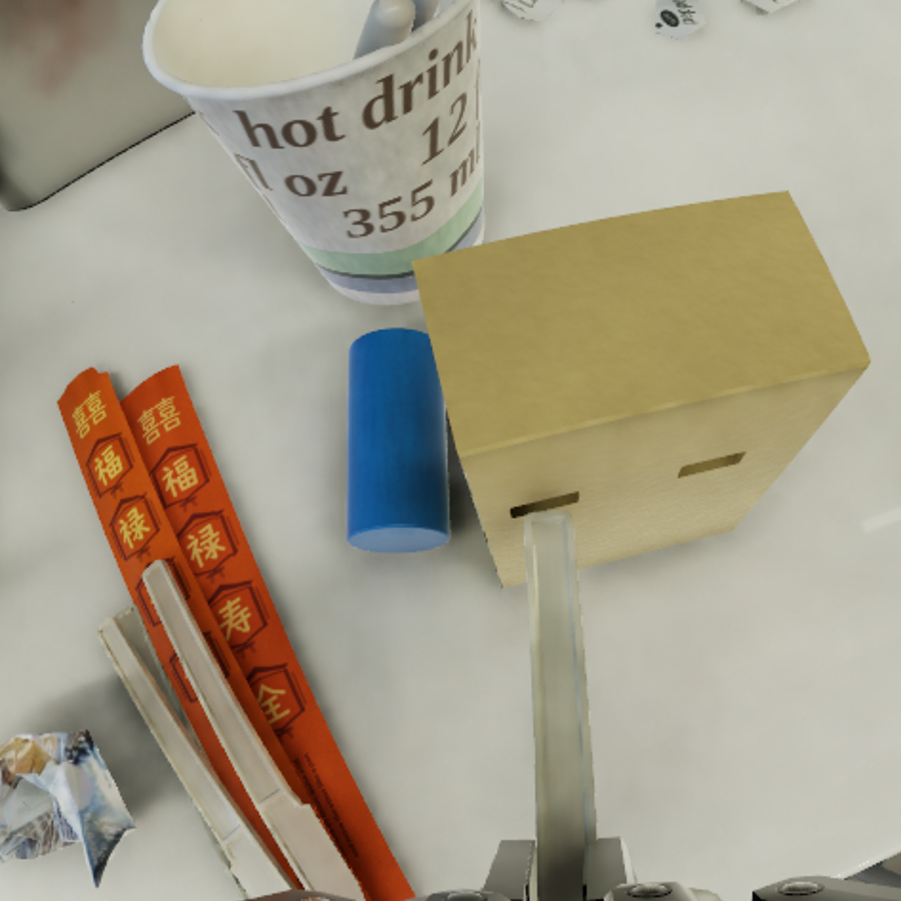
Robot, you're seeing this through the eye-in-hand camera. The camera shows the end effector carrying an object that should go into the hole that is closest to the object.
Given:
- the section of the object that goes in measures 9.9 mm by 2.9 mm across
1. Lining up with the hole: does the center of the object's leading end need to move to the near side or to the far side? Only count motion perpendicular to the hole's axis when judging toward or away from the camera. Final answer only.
far side
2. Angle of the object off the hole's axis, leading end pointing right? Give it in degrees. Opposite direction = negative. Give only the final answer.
11
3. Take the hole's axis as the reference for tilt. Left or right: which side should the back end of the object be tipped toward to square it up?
Right
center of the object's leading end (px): [547, 513]
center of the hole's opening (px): [544, 505]
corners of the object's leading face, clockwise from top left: [522, 512], [572, 509], [572, 513], [523, 517]
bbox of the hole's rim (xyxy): [509, 491, 579, 518]
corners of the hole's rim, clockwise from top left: [509, 508], [579, 491], [578, 502], [511, 518]
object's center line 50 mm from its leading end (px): [564, 776]
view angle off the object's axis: 74 degrees
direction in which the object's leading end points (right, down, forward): [-0.05, -0.97, 0.23]
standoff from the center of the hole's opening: 3.1 mm
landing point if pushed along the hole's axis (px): [543, 498]
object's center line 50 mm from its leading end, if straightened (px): [614, 768]
